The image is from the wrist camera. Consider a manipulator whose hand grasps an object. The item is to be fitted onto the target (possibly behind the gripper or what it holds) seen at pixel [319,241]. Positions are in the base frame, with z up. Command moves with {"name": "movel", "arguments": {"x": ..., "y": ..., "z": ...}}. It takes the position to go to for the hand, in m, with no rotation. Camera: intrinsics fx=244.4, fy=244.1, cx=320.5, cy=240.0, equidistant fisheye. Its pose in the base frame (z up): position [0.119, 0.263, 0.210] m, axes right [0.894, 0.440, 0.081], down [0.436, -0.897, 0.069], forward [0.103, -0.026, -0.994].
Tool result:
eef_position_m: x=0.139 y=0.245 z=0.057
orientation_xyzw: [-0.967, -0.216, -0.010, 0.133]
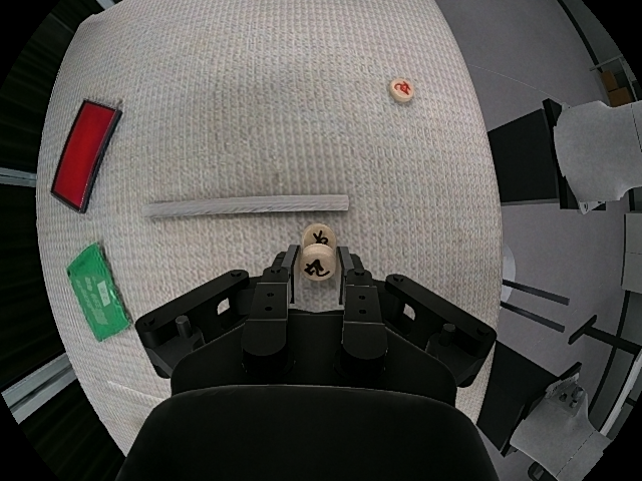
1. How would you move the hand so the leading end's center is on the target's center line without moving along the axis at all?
{"name": "movel", "arguments": {"x": 0.136, "y": 0.255, "z": 0.057}}
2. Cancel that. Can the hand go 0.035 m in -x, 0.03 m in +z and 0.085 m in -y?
{"name": "movel", "arguments": {"x": 0.104, "y": 0.160, "z": 0.087}}
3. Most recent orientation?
[-0.967, -0.216, -0.010, 0.133]
